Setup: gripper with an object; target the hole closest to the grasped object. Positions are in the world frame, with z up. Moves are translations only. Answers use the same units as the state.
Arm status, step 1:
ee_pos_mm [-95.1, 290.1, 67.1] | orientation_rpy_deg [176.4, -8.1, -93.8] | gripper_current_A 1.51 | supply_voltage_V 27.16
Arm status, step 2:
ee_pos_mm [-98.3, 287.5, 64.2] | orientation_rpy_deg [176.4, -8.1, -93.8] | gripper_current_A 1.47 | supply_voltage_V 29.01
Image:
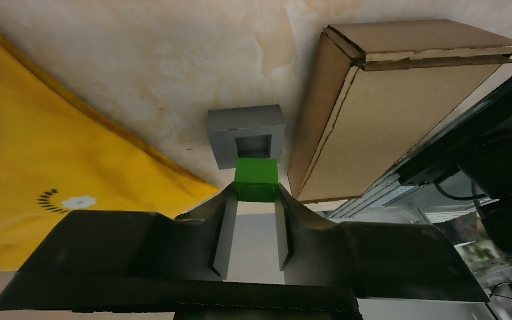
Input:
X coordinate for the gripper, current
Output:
-98.3
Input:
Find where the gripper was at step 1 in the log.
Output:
[-95.1, 290.1, 67.1]
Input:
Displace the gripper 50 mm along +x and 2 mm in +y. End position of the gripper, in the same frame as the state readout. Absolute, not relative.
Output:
[-48.3, 289.5, 64.2]
